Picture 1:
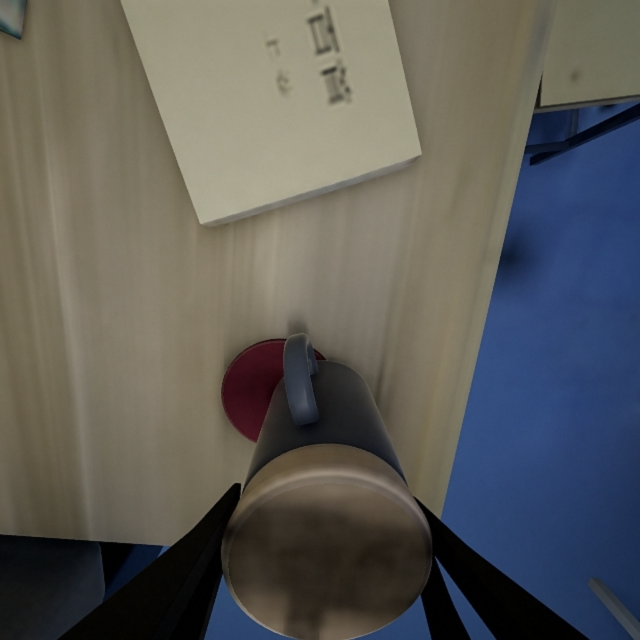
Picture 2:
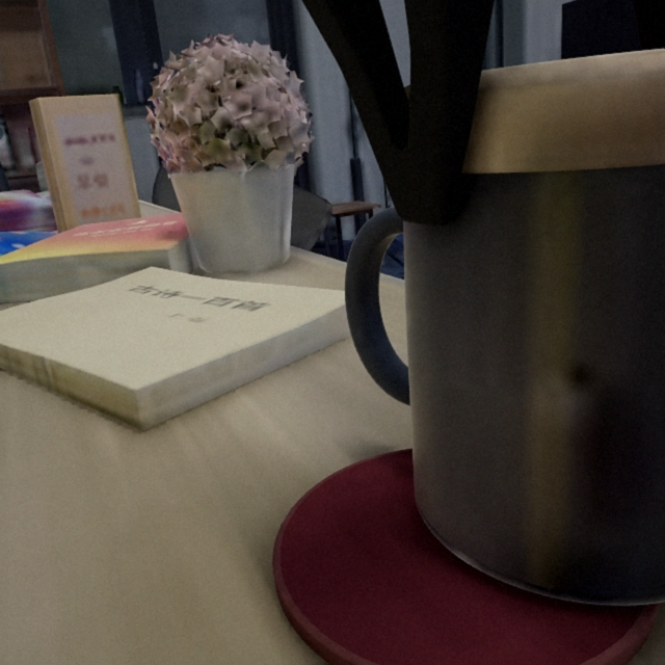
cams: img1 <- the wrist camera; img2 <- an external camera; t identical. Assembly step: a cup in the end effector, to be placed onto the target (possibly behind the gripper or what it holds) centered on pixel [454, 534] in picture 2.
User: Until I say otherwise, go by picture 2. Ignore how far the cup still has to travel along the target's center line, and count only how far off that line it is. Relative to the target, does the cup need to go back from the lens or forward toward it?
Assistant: Forward toward the lens, 17.8 mm.
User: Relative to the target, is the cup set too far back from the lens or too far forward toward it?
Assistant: Too far back from the lens, 17.8 mm.
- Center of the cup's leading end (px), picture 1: (322, 408)
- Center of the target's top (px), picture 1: (281, 397)
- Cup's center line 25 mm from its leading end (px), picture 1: (322, 428)
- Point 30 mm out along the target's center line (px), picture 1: (274, 420)
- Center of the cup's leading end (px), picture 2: (566, 497)
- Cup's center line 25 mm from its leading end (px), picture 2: (569, 412)
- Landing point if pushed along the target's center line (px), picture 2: (566, 502)
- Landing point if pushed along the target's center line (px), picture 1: (322, 407)
